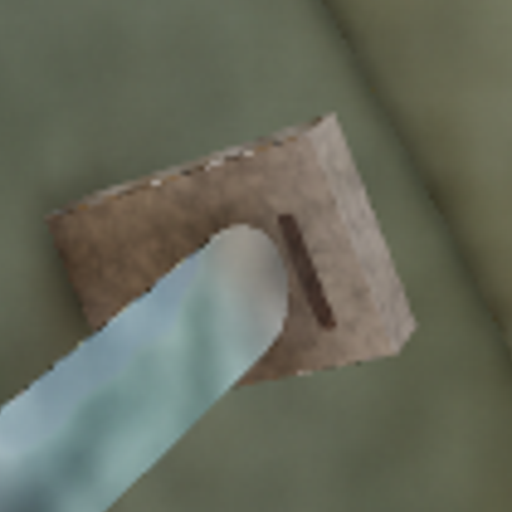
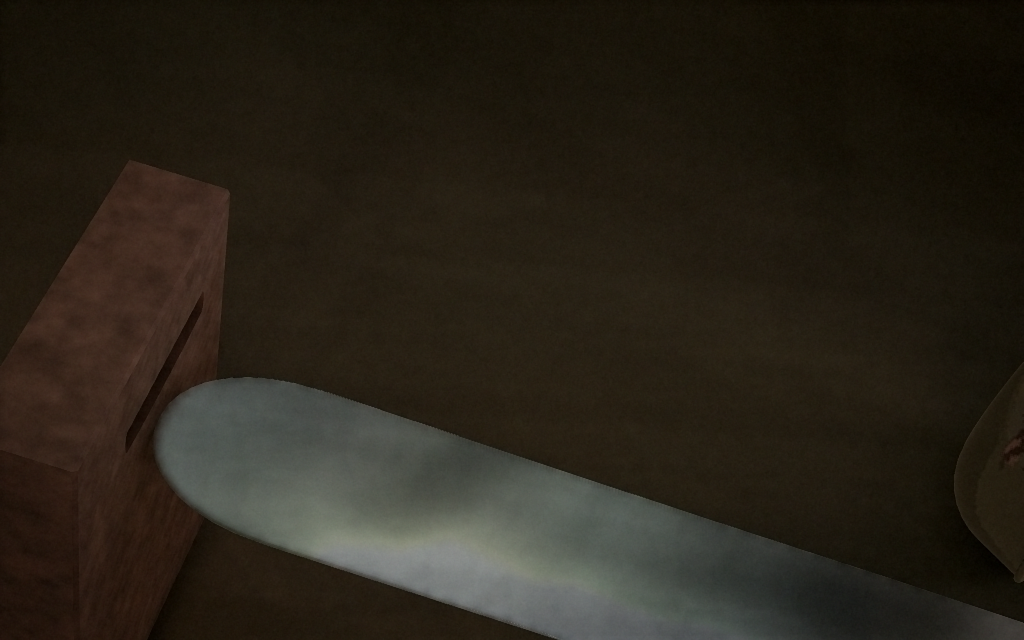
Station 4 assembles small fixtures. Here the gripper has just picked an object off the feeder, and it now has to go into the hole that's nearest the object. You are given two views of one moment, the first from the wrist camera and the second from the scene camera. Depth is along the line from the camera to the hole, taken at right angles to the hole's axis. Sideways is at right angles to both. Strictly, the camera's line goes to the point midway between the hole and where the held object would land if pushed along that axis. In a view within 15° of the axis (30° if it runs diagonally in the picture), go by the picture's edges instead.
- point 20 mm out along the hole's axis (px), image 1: (271, 308)
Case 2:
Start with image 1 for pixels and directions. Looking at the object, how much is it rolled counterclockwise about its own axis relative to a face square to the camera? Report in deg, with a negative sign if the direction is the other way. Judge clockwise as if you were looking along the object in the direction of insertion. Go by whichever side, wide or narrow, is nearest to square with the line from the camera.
-24
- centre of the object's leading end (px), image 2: (158, 420)
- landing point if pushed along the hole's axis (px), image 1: (281, 255)
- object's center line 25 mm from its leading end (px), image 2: (328, 476)
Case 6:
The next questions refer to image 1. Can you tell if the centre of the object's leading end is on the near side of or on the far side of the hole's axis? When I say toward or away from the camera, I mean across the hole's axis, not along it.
far side
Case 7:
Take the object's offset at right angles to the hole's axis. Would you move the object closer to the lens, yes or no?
Yes
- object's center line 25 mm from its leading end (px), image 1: (226, 307)
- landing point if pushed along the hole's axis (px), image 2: (150, 418)
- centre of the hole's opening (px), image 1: (306, 272)
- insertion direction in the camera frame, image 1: [0.54, -0.26, 0.80]
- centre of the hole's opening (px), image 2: (166, 370)
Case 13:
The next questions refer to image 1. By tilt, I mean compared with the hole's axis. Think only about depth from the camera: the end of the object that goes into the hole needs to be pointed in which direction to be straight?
Away from the camera
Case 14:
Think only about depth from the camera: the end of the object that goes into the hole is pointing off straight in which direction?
Toward the camera
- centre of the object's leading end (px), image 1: (279, 257)
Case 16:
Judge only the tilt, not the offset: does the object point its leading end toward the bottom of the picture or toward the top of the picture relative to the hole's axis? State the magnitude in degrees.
0°
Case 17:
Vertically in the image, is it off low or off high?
High
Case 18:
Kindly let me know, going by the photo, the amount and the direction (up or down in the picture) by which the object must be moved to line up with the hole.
Down, 6.8 mm
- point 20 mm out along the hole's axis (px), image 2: (301, 412)
